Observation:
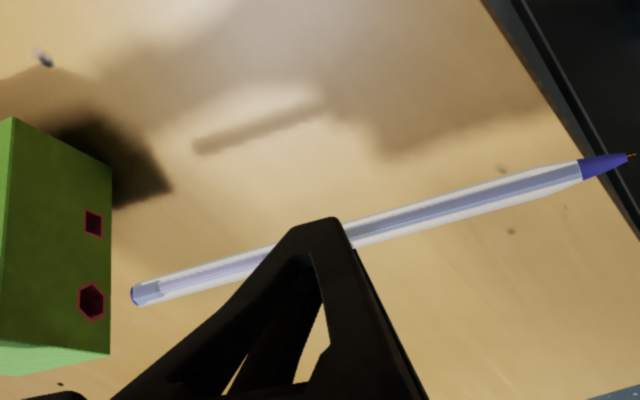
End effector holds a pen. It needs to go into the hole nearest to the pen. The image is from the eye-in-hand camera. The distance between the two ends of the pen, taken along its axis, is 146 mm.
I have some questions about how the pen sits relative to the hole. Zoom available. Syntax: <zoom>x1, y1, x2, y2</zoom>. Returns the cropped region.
<zoom>30, 200, 230, 400</zoom>
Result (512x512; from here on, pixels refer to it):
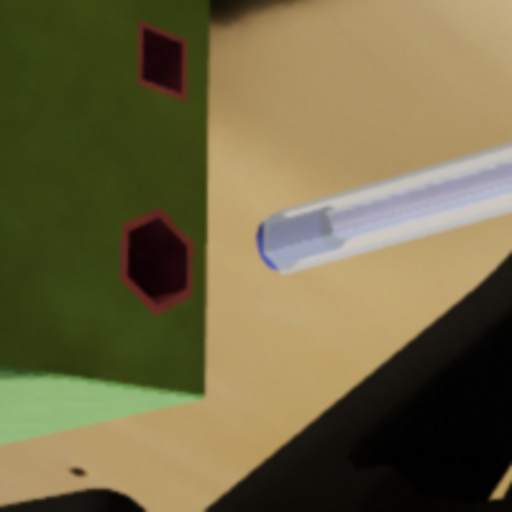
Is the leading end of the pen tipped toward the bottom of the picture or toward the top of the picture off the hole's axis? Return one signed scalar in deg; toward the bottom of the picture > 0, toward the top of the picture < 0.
1
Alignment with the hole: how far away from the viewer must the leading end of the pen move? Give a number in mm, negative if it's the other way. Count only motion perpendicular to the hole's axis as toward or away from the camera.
1.7
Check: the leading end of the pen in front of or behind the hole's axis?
in front
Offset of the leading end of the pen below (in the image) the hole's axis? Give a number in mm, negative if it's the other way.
2.1
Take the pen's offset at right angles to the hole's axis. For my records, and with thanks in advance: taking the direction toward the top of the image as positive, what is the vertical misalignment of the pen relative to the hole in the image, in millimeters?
-2.1 mm
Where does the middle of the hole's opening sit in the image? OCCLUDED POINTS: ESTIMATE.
[158, 260]
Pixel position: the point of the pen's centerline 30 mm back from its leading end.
[481, 188]
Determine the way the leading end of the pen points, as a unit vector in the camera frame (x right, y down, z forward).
[-0.90, 0.28, 0.33]
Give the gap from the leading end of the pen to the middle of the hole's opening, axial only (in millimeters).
18.7 mm
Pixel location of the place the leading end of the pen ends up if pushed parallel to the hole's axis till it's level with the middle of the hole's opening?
[152, 279]
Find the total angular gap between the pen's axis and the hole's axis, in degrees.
1°
